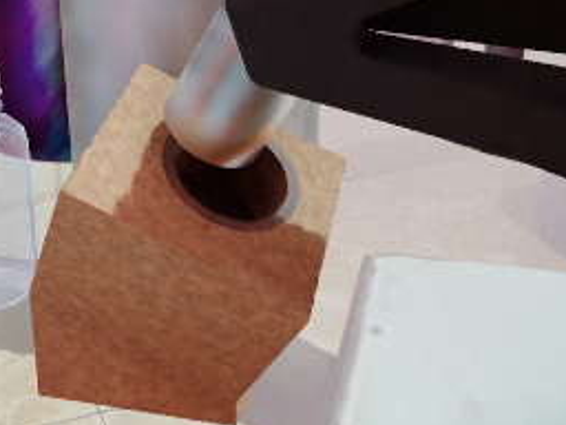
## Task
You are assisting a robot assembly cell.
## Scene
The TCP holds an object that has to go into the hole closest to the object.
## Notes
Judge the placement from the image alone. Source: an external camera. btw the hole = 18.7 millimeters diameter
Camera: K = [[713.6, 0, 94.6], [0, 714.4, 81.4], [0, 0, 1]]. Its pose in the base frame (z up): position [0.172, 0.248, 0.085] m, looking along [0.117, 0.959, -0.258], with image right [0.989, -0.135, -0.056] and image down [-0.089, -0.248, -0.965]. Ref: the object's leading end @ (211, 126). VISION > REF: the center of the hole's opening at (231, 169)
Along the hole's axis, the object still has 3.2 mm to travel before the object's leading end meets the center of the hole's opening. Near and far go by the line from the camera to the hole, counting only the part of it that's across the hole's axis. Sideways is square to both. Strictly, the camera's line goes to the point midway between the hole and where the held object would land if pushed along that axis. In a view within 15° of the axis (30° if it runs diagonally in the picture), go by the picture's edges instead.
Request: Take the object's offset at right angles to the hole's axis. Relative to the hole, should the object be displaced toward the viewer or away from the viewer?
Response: Toward the viewer
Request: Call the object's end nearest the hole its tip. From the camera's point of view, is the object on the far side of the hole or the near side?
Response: The far side
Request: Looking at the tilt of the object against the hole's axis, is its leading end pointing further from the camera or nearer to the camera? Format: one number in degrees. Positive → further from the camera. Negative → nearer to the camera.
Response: -6
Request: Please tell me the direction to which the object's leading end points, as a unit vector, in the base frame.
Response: [-0.32, 0.47, -0.82]
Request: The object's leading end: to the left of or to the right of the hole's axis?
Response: left
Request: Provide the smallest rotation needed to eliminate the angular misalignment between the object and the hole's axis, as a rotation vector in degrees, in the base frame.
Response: [2, -6, -4]
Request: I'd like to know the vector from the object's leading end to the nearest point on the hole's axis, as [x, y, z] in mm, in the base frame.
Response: [2.7, -4.9, -3.7]
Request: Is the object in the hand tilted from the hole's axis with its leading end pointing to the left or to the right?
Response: left
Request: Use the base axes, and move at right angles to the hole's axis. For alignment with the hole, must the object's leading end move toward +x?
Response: yes
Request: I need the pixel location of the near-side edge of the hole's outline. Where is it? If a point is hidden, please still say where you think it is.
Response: (210, 210)
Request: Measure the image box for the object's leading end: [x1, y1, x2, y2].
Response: [163, 89, 258, 167]
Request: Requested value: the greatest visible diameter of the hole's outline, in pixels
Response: 122
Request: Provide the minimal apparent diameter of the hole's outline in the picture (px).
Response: 86
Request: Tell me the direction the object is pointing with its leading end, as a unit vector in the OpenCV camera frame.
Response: [-0.33, 0.70, 0.63]
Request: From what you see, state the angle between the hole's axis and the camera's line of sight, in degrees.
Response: 44
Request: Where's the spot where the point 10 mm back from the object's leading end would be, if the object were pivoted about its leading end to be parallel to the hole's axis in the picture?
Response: (233, 83)
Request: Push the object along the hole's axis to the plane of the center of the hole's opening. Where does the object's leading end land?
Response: (205, 139)
